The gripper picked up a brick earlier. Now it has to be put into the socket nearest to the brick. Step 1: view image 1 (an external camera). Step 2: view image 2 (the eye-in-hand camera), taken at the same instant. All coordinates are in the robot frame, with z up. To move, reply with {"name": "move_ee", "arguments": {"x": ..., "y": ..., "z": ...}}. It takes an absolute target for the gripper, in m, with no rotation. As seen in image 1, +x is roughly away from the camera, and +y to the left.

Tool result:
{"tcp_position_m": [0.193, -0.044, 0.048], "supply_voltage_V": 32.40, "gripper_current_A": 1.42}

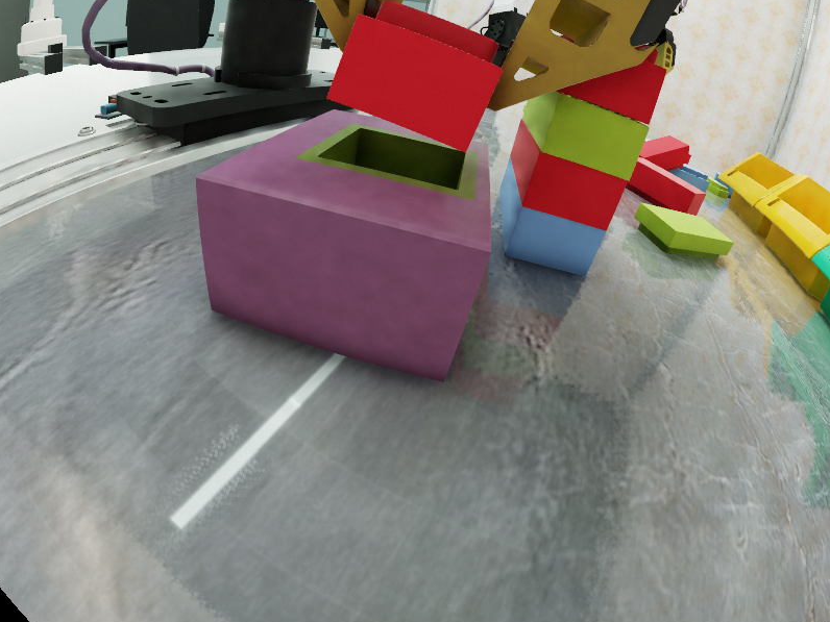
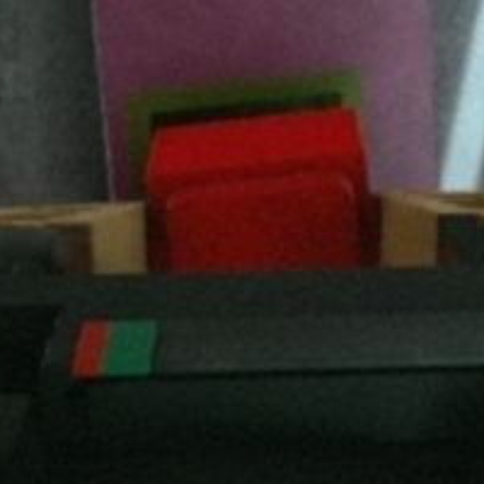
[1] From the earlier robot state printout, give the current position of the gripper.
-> [0.193, -0.044, 0.048]
